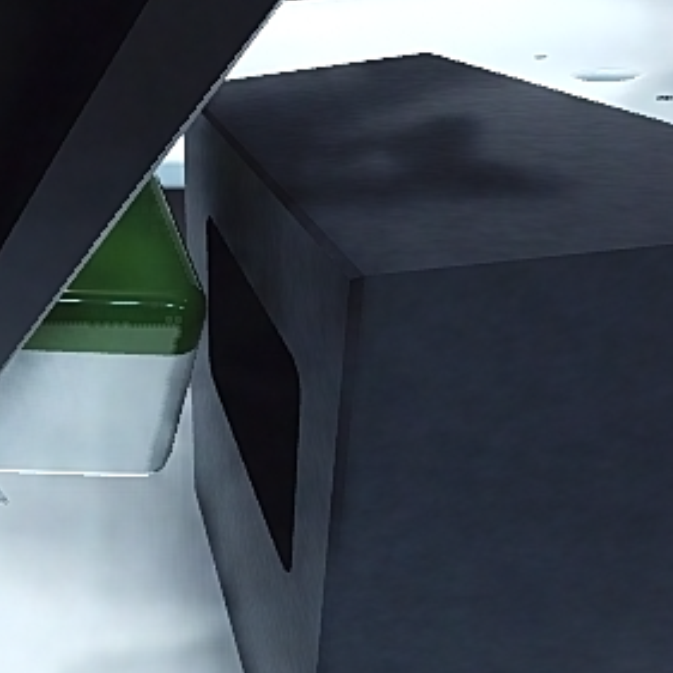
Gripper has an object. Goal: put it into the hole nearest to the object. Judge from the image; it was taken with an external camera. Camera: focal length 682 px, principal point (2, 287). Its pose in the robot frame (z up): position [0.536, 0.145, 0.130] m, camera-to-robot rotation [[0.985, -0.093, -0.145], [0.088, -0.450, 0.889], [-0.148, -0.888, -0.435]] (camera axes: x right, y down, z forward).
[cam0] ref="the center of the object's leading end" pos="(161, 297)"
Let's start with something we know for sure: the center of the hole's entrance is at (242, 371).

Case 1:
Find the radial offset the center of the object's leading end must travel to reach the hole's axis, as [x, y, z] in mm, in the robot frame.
[0.1, -5.4, -6.7]
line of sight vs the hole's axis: 78.5°
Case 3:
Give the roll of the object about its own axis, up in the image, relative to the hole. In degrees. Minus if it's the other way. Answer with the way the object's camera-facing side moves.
-7.7
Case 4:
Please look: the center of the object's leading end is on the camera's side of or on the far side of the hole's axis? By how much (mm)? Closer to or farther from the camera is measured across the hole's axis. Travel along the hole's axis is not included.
1 mm to the far side
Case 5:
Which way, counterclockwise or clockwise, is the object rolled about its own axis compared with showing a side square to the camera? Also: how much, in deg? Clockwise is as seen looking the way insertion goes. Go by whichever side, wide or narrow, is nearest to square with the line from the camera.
34.7° clockwise
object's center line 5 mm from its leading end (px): (114, 295)
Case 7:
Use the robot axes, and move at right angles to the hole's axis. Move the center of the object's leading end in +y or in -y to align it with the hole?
-y
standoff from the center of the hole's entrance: 7 mm
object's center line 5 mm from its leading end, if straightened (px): (114, 302)
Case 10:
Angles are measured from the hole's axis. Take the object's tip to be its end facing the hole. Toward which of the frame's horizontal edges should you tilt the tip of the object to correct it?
Toward the top edge
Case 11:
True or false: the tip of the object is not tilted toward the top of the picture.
True
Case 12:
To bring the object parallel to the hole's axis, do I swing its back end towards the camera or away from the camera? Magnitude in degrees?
8.0° away
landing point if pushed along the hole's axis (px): (229, 290)
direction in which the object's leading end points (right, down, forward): [1.00, 0.04, 0.01]
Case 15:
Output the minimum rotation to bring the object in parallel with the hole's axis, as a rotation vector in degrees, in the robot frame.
[0, -11, -3]
